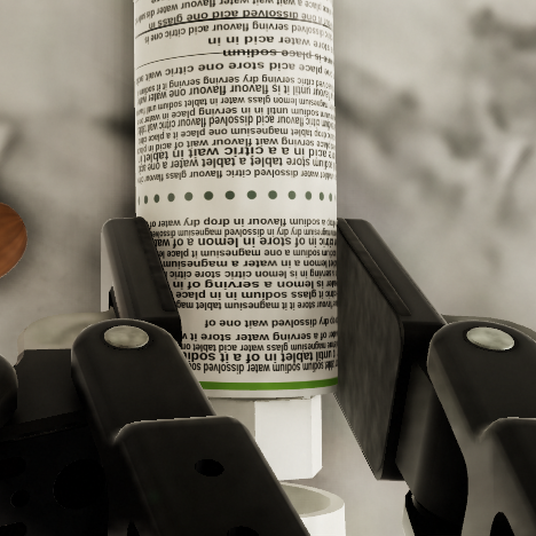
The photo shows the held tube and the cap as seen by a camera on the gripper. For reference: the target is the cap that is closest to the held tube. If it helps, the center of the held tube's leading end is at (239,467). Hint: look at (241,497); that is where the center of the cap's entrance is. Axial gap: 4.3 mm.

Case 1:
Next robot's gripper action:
It's lined up and straight, so guide it straight in.
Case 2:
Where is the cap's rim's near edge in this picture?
(241,516)
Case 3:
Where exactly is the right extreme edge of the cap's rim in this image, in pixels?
(331,501)
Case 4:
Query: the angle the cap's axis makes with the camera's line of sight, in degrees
78.6°
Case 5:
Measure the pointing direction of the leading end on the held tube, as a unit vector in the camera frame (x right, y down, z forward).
[0.00, 1.00, -0.05]
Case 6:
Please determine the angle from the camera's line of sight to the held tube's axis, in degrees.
80.4°
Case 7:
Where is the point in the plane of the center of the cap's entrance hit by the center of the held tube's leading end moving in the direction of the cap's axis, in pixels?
(239,497)
